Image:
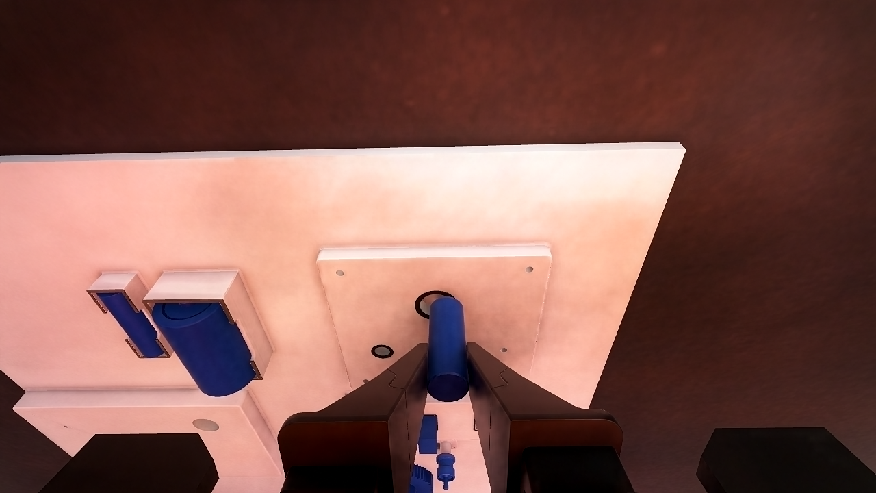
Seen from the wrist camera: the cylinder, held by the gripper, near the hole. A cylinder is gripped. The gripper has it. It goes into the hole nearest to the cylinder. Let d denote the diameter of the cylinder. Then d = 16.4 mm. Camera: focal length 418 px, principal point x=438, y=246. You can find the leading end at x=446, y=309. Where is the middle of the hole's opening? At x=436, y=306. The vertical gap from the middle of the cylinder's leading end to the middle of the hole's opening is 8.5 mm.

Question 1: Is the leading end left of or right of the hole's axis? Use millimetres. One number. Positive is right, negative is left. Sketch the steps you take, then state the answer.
Leading end at x=446, y=309, hole at x=436, y=306
Gap along the axis ≈ 8.5 mm
Pushed straight in, it lands at x=446, y=297
Its miss has a component of 10.1 px right
Scale that way ≈ 1.97 px/mm
Offset = 10.1 / 1.97 = 5.1 mm
Answer: 5.1
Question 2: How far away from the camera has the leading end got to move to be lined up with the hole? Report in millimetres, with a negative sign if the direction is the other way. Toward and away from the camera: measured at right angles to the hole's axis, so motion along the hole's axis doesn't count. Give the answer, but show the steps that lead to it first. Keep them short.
Leading end at x=446, y=309, hole at x=436, y=306
Gap along the axis ≈ 8.5 mm
Pushed straight in, it lands at x=446, y=297
Its miss has a component of 8.9 px towards the camera
Scale that way ≈ 1.36 px/mm
Offset = 8.9 / 1.36 = 6.5 mm
Answer: 6.5
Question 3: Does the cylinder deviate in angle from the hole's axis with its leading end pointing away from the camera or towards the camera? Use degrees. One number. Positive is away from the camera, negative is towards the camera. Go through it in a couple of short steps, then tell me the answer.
Leading end at x=446, y=309
30 mm back along its center line: x=447, y=353
If it were straight, that would be at x=447, y=361
The difference has a component of 7.3 px towards the camera
At about 1.42 px/mm, that's 7.3 / 1.42 = 5.1 mm
Its rear end leans asin(5.1 / 30) = 10° that way, so its leading end points away from the camera
Answer: 10
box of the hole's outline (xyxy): [419, 294, 452, 317]
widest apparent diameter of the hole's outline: 33 px
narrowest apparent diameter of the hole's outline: 23 px
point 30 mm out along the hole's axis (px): x=435, y=354
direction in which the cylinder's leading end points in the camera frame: [0.01, -0.49, 0.87]
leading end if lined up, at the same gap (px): x=436, y=318
